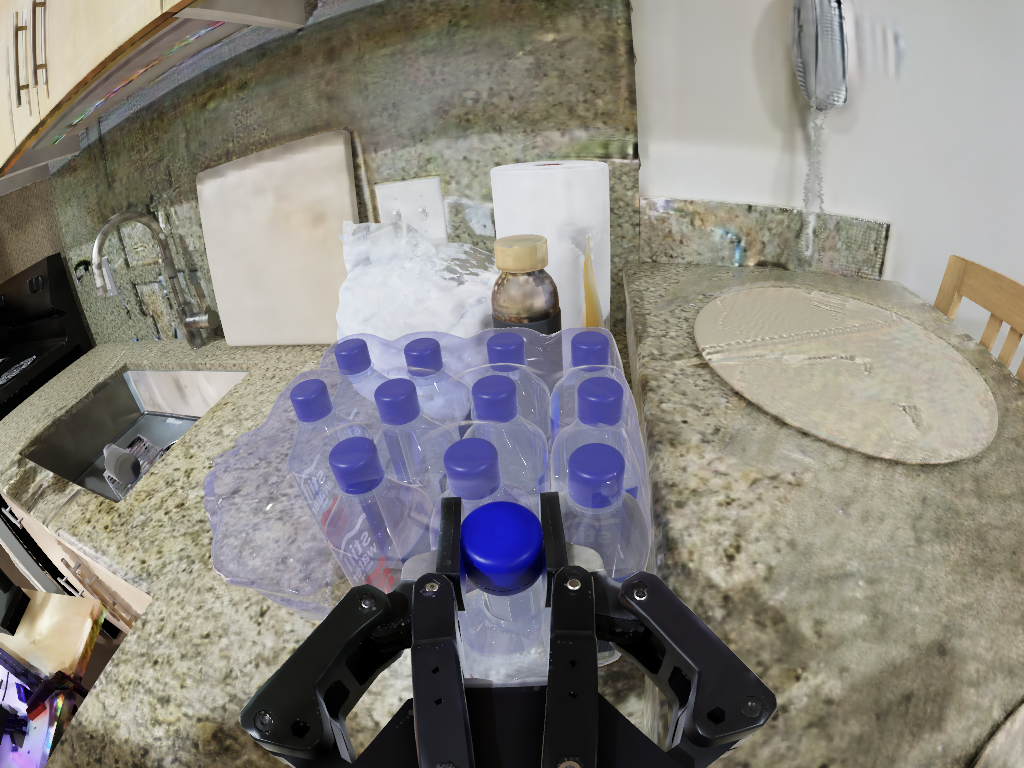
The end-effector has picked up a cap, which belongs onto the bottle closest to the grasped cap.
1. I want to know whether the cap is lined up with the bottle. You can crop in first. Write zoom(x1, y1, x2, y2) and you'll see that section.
zoom(450, 510, 580, 640)
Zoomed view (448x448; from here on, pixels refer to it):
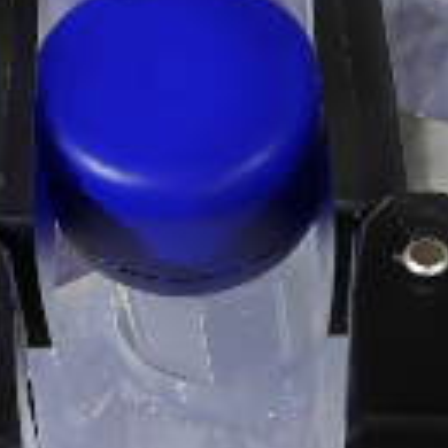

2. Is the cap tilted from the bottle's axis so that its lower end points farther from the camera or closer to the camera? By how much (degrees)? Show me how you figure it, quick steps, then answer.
If it were straight, the cap would be seen about 36° from end-on
It's seen about 31° from end-on
Its top leans 36 - 31 = 5° closer to the camera, so its lower end points farther from the camera
So: 5° farther

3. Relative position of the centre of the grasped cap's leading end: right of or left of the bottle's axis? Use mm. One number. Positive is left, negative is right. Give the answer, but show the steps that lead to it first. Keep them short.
Lower end at [186, 177], bottle at [209, 222]
Gap along the axis ≈ 8.9 mm
Pushed straight on, it lands at [194, 223]
Its miss has a component of 15.5 px left
Scale that way ≈ 9.1 px/mm
Offset = 15.5 / 9.1 = 1.7 mm
So: 1.7

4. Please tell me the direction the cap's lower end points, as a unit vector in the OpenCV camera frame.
[0.06, 0.80, 0.60]

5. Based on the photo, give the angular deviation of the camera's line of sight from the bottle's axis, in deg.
35

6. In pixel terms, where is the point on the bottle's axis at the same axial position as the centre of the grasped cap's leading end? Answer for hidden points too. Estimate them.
[203, 176]
